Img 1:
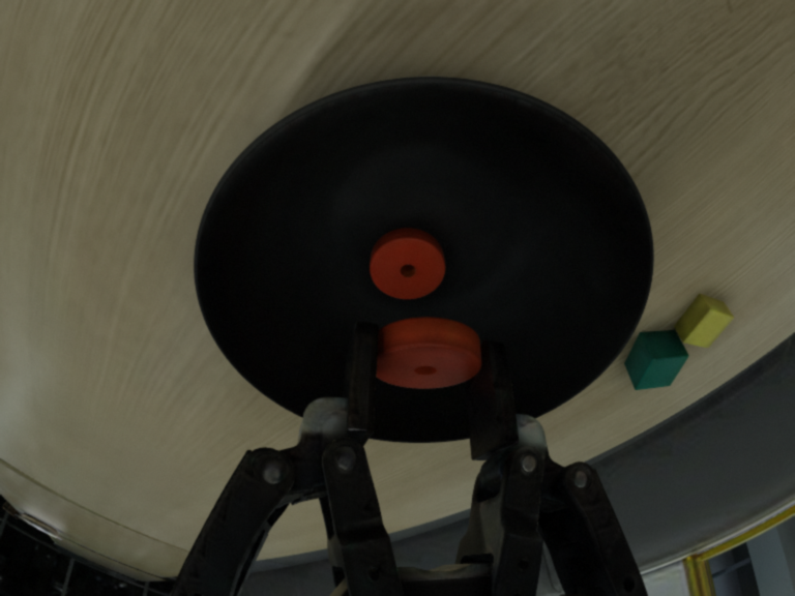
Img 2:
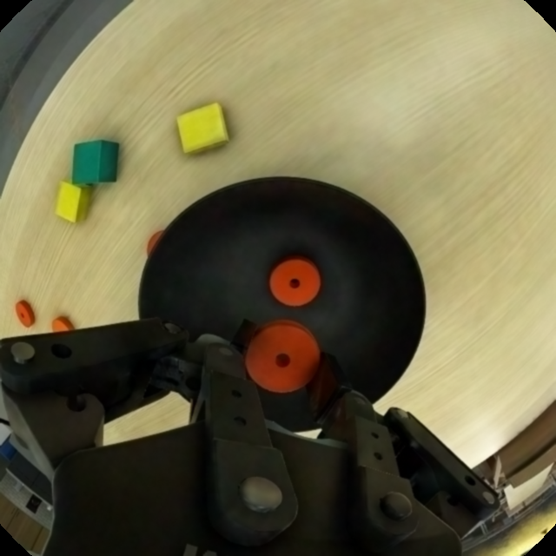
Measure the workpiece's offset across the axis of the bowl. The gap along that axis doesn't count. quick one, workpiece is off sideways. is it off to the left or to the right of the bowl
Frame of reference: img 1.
to the left
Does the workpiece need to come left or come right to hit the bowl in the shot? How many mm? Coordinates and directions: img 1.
Right, 0.8 mm
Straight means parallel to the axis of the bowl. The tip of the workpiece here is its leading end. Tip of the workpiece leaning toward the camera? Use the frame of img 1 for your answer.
Yes
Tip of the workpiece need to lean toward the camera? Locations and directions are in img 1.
No
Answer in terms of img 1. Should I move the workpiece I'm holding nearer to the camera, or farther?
I should move it farther.
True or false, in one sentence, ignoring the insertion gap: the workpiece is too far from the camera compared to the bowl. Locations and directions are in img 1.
False, it is not too far from the camera.
